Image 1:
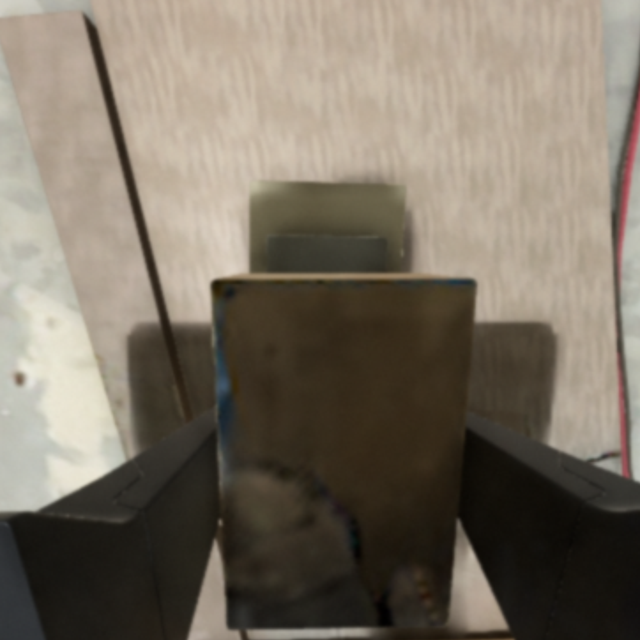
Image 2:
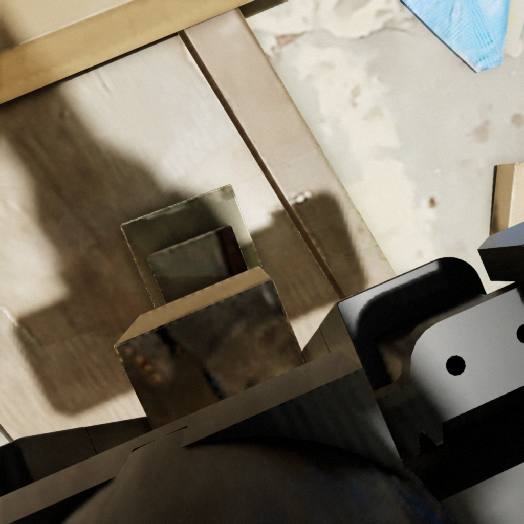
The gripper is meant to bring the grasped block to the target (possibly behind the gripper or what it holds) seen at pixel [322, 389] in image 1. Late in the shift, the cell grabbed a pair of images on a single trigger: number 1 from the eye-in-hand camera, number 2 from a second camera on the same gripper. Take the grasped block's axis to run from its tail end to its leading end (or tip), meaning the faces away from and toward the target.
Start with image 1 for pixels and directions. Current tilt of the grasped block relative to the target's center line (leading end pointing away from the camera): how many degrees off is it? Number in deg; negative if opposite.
-1
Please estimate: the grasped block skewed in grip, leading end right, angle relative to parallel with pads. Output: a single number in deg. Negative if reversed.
1
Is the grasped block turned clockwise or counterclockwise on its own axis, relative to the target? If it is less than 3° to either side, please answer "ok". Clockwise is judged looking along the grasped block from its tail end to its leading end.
ok
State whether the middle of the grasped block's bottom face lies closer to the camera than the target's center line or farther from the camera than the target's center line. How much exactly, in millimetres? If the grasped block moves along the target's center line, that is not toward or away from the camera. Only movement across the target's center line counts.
Closer, 3.0 mm
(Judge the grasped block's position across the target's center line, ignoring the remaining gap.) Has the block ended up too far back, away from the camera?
No
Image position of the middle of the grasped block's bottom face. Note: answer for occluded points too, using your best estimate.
(328, 409)
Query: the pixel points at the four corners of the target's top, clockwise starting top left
(265, 232), (390, 236), (372, 525), (263, 524)
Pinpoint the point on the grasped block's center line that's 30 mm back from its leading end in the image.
(337, 455)
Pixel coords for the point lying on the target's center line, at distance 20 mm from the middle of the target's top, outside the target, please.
(326, 407)
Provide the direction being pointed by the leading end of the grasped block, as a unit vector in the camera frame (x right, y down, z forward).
[-0.02, -0.21, 0.98]
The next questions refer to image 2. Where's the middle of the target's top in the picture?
(231, 346)
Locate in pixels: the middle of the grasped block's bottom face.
(237, 378)
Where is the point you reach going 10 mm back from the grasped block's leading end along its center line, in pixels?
(239, 389)
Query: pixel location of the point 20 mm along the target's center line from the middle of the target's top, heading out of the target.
(233, 361)
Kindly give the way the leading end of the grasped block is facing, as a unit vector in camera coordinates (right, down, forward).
[-0.11, -0.10, 0.99]
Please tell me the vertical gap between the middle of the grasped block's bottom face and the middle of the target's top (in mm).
31.7 mm
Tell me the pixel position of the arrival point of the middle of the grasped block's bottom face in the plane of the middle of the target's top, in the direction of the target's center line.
(234, 352)
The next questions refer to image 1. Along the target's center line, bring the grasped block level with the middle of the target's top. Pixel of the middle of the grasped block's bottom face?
(322, 381)
